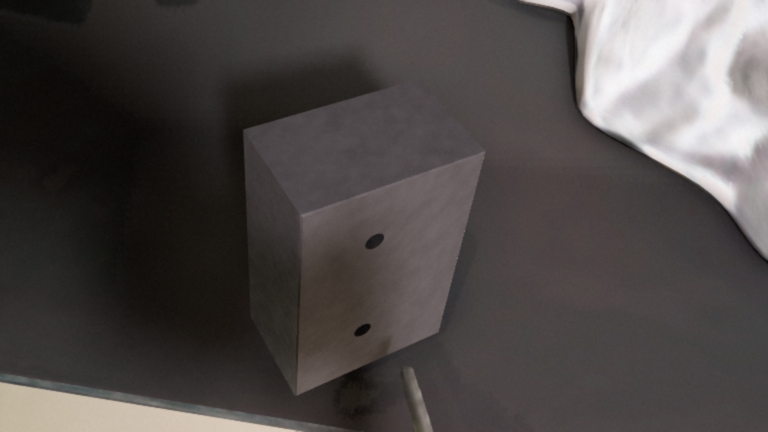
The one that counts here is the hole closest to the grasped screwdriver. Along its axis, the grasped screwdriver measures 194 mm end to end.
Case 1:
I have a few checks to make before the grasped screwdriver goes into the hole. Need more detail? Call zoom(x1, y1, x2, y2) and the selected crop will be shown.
zoom(300, 282, 450, 432)
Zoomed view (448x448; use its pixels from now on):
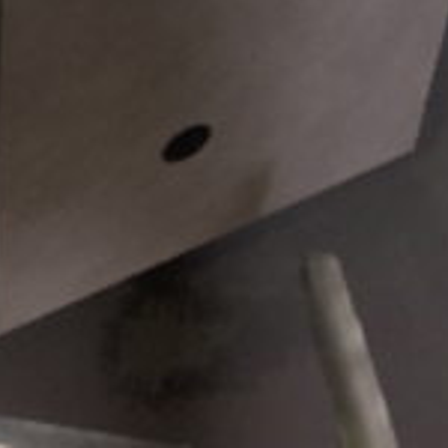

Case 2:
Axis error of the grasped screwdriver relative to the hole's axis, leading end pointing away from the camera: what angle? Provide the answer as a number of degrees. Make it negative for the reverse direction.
24.0

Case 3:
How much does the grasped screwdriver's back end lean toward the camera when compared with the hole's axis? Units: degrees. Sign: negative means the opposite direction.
24.0

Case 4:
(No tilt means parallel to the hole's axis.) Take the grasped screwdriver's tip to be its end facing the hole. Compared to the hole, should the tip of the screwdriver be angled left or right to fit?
Left.
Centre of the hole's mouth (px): [186, 143]
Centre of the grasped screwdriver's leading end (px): [315, 262]
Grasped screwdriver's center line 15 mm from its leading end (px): [349, 372]
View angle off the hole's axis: 62.4°
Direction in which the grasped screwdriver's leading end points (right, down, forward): [-0.18, -0.51, 0.84]
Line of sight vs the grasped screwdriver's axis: 43.6°
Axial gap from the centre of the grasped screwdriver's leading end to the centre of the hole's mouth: 0.018 m
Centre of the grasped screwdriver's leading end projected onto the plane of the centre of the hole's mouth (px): [222, 123]
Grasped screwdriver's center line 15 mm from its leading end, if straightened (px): [398, 386]
